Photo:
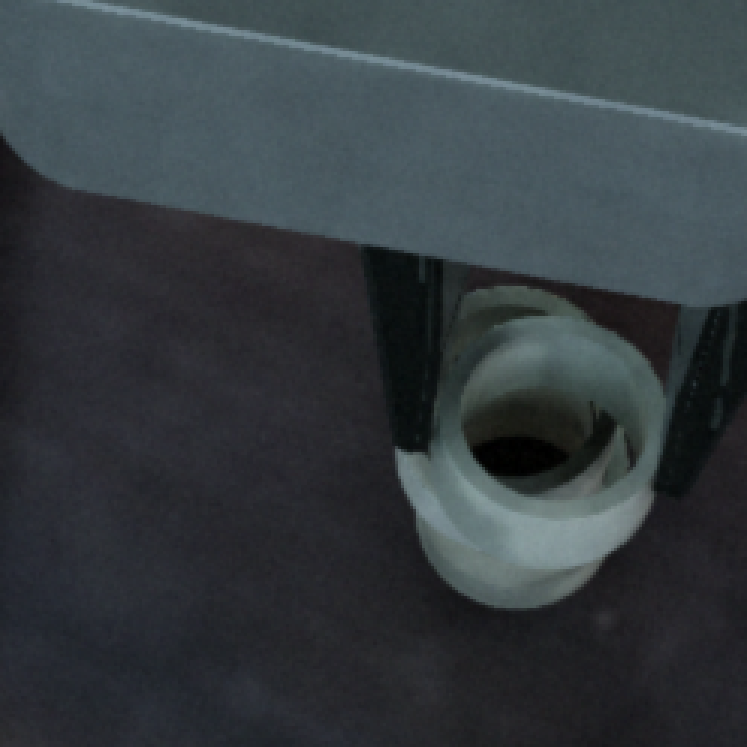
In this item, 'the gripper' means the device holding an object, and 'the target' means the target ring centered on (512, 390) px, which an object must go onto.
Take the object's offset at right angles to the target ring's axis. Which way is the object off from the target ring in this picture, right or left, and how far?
Right, 4.0 mm
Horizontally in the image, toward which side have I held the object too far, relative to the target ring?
The right.
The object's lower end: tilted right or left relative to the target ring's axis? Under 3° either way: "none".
none
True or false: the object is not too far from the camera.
True
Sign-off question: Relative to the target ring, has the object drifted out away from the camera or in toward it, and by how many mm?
In toward the camera, 8.0 mm
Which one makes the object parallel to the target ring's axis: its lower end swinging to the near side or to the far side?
Far side
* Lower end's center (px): [544, 467]
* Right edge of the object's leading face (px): [656, 483]
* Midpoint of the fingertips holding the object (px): [542, 486]
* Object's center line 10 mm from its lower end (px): [554, 417]
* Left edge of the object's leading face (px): [431, 451]
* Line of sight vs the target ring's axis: 19°
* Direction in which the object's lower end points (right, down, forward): [-0.14, 0.50, 0.86]
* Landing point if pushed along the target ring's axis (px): [543, 476]
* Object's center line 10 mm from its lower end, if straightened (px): [549, 434]
